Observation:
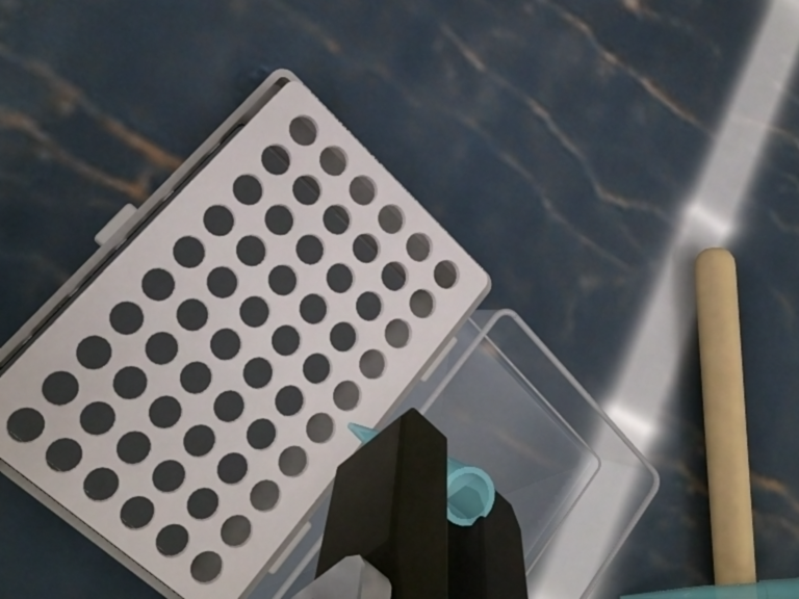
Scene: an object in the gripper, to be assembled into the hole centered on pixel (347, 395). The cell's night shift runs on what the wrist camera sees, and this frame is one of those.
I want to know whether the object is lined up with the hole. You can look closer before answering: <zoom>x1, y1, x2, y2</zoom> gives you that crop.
<zoom>260, 330, 400, 470</zoom>
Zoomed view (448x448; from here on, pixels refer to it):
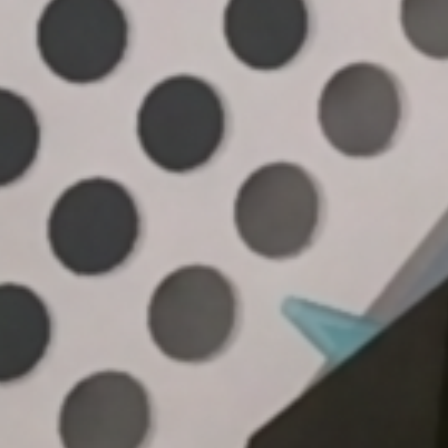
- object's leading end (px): (290, 307)
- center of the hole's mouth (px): (281, 211)
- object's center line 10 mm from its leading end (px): (329, 329)
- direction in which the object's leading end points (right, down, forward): [-0.32, -0.02, 0.95]
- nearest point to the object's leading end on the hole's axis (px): (346, 225)
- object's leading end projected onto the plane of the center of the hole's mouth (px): (228, 287)
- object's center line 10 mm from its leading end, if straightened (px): (338, 322)
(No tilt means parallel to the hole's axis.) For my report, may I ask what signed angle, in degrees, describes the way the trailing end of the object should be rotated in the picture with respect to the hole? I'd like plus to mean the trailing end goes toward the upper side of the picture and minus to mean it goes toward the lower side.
+4°
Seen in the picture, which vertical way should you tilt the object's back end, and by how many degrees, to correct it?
Up, 4°
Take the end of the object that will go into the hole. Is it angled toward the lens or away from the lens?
Away from the lens
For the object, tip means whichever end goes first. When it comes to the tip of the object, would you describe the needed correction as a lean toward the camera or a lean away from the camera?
Toward
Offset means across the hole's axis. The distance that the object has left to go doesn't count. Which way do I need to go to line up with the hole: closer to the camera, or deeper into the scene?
Deeper into the scene.
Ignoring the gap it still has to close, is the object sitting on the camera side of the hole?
Yes
